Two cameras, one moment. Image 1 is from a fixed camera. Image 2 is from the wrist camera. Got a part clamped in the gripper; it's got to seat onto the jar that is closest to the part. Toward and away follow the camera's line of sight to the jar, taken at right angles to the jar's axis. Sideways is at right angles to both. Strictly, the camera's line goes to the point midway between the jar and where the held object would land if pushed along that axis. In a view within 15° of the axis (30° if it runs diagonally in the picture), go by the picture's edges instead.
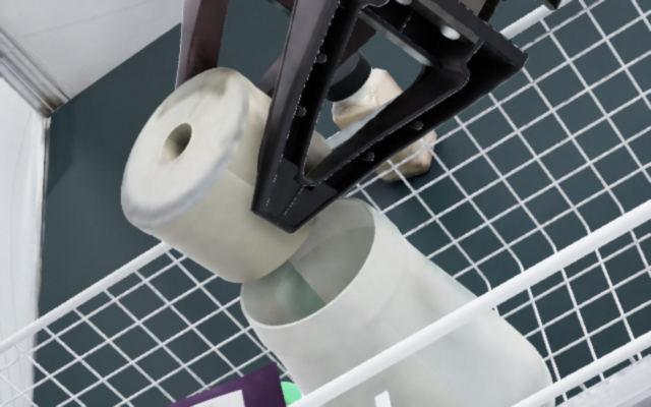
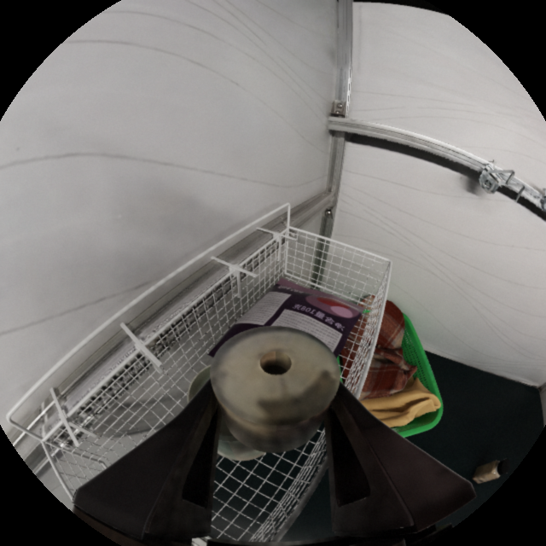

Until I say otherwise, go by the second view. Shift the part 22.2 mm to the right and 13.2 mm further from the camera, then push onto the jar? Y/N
No. That move goes the wrong way. Tilt the part's top 3 deg to the left and 11 deg nearer to the camera, pivoting on its leading end. Move the part 22.2 mm to the left and 13.2 mm further from the camera. Then push it straight on.
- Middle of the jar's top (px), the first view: (307, 260)
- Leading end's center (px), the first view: (269, 204)
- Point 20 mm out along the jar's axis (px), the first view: (265, 214)
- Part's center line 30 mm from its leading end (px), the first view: (193, 153)
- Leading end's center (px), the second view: (273, 407)
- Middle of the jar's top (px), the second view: (227, 395)
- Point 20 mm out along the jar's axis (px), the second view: (221, 381)
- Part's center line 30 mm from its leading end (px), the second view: (275, 372)
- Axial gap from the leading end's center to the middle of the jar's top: 5.9 mm
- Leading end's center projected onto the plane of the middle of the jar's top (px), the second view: (273, 410)
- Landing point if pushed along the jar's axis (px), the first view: (280, 217)
